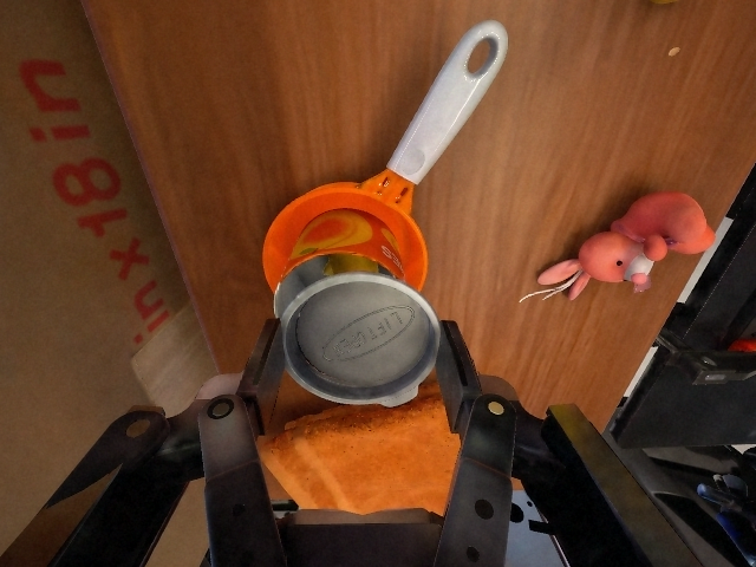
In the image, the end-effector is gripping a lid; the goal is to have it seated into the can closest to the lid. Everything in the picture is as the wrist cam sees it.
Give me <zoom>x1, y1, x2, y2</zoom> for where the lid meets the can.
<zoom>260, 180, 550, 470</zoom>
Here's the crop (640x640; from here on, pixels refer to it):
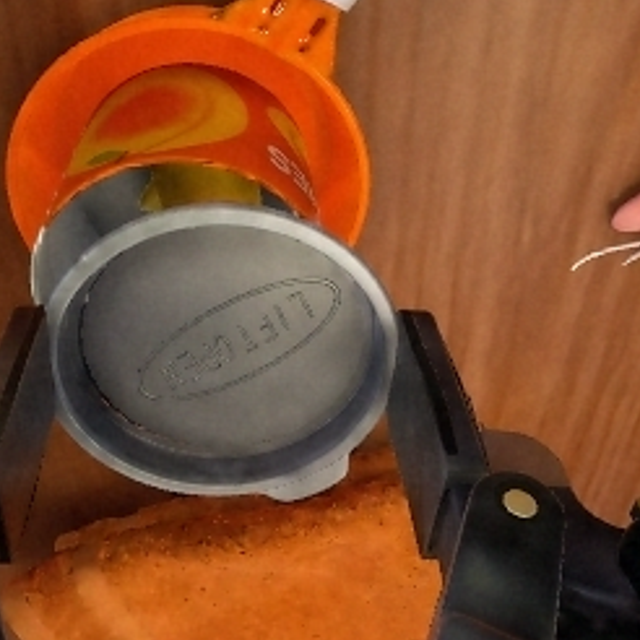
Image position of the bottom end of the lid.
(222, 338)
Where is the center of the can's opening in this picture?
(182, 291)
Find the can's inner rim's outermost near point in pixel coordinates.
(187, 162)
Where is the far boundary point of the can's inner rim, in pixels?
(178, 396)
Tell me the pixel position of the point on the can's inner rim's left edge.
(34, 283)
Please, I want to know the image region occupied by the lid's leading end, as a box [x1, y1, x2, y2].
[64, 200, 377, 452]
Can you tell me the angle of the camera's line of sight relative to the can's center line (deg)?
37 deg
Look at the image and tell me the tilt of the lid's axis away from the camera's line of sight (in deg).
37 deg
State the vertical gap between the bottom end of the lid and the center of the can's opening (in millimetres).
17.9 mm
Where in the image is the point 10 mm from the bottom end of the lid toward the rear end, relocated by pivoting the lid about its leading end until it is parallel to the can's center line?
(221, 374)
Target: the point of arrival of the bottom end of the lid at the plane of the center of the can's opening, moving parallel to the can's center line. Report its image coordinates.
(223, 283)
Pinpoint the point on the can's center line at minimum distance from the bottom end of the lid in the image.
(176, 346)
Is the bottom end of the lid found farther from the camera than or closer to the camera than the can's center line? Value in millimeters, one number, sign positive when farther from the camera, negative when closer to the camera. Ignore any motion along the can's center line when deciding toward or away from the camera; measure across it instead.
-2.7
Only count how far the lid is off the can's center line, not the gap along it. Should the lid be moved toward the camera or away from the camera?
away from the camera
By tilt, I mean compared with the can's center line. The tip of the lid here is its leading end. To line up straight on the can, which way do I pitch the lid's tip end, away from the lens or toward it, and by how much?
Toward the lens, 4°
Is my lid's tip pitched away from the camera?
Yes.
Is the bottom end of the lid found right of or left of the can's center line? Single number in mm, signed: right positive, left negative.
+8.7
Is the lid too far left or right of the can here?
right
